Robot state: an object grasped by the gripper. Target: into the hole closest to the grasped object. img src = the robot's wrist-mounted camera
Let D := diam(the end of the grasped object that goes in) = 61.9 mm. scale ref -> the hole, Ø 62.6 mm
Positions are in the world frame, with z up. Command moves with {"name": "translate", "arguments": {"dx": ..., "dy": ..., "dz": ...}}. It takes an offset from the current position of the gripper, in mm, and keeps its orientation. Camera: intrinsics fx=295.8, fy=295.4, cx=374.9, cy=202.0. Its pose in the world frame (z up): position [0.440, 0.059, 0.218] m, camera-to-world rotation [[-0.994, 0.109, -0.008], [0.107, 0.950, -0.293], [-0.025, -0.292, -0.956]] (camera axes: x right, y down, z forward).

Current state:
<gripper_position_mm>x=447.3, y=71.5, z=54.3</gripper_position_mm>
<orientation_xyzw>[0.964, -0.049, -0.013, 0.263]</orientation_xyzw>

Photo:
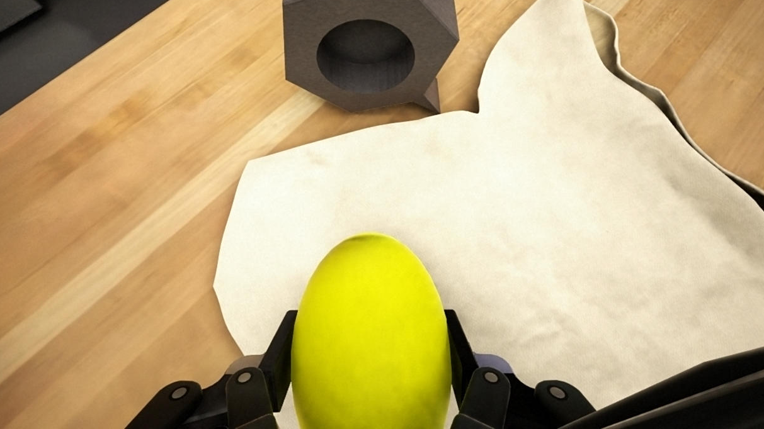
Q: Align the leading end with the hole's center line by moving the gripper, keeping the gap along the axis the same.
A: {"name": "translate", "arguments": {"dx": 0.0, "dy": 0.0, "dz": 0.1}}
